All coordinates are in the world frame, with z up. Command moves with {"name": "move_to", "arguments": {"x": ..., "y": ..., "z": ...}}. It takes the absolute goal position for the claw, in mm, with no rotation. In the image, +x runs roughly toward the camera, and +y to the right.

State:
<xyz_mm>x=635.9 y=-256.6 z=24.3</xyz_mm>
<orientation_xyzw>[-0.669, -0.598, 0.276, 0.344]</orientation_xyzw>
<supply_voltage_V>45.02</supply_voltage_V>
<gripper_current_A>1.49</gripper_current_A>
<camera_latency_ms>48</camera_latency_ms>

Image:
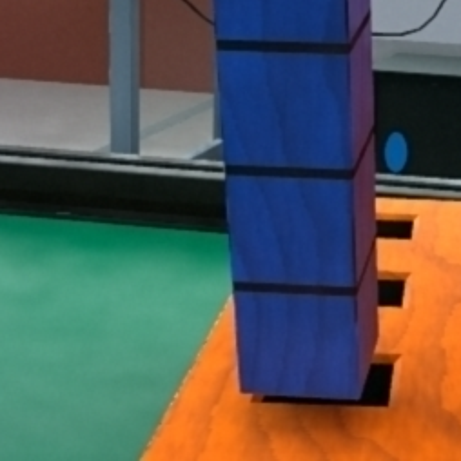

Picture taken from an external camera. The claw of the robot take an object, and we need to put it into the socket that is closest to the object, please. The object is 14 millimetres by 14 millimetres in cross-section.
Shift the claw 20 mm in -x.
{"name": "move_to", "arguments": {"x": 615.9, "y": -256.6, "z": 24.3}}

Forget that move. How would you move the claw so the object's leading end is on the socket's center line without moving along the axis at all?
{"name": "move_to", "arguments": {"x": 627.4, "y": -253.9, "z": 24.3}}
